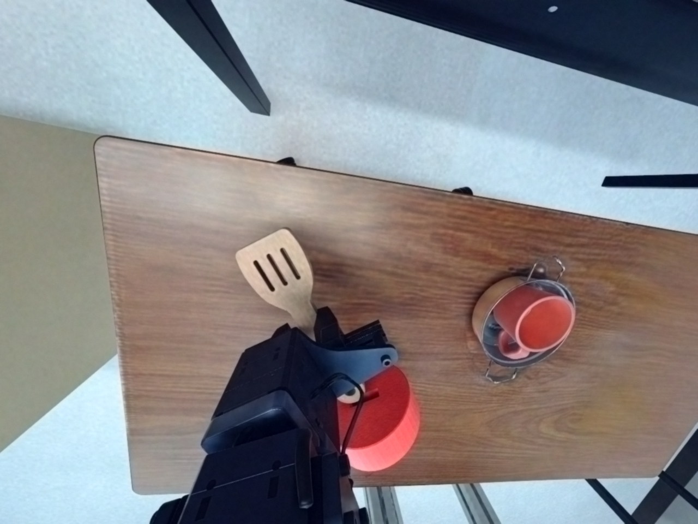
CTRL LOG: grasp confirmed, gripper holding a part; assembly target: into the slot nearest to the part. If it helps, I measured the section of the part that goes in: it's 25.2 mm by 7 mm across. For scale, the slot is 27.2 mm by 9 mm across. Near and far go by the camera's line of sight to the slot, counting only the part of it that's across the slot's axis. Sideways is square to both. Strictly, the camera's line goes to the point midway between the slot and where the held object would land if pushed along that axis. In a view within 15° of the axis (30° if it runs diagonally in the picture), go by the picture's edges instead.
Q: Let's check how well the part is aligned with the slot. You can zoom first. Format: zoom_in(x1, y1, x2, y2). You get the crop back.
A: zoom_in(310, 350, 410, 450)
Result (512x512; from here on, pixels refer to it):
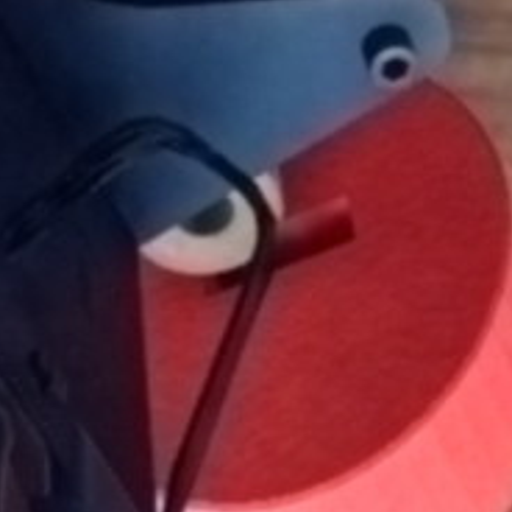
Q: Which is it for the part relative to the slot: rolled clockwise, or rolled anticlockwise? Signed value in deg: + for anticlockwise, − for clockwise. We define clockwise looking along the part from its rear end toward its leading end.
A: 0
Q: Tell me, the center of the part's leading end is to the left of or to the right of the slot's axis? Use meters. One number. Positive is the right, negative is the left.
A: -0.0062
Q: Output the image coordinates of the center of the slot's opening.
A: (276, 246)
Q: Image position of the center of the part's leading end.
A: (235, 250)
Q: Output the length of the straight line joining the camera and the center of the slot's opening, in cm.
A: 24.1 cm
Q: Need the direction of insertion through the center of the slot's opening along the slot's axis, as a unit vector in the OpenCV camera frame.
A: [0.39, 0.86, 0.32]
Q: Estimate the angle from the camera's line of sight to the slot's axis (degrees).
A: 44°
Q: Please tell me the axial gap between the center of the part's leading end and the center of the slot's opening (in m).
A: 0.0047 m
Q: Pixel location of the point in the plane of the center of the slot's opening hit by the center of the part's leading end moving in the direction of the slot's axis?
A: (246, 269)
